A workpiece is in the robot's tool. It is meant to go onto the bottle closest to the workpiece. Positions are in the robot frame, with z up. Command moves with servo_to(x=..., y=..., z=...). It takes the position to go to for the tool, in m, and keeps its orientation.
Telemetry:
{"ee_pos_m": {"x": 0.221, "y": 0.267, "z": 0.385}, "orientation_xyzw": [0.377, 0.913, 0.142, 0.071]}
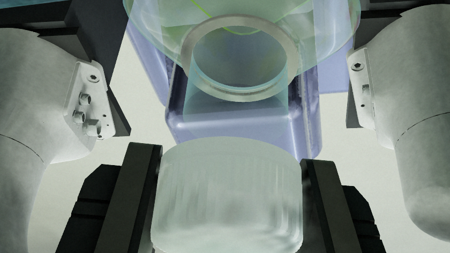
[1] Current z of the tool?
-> 0.385 m
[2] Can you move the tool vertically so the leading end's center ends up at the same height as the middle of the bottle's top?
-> servo_to(x=0.221, y=0.267, z=0.351)
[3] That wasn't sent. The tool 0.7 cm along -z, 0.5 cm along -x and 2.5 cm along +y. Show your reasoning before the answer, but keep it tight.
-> Now at {"x": 0.221, "y": 0.267, "z": 0.385}
Move by {"x": -0.005, "y": 0.025, "z": -0.007}
x: 0.221 - 0.005 = 0.216
y: 0.267 + 0.025 = 0.292
z: 0.385 - 0.007 = 0.378
Answer: servo_to(x=0.216, y=0.292, z=0.378)
